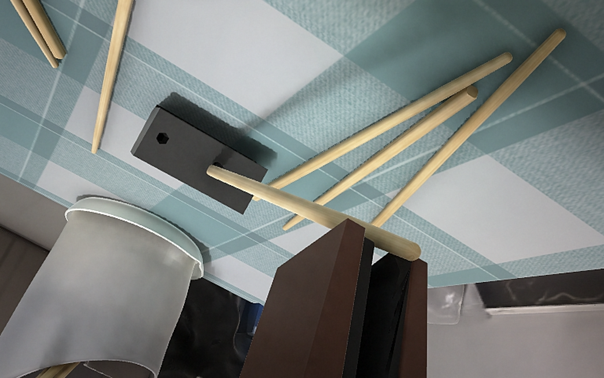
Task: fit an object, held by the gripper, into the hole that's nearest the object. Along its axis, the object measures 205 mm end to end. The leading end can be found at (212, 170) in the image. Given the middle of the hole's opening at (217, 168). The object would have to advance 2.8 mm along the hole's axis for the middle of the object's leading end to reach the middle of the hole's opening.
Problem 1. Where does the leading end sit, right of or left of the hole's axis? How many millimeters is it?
2.9 mm left

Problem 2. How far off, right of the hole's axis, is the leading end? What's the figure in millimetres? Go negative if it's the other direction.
-2.9

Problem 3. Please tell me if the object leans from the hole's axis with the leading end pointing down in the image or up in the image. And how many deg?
1.5 deg down

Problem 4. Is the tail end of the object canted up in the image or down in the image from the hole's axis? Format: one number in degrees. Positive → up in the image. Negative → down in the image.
1.5

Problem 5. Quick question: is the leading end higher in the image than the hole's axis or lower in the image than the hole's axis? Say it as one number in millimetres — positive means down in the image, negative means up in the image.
0.6

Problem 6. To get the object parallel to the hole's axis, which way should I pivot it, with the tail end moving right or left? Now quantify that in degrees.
0.6 deg left
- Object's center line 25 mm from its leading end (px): (222, 174)
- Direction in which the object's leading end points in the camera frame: [-0.31, -0.10, 0.95]
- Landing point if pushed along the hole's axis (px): (211, 170)
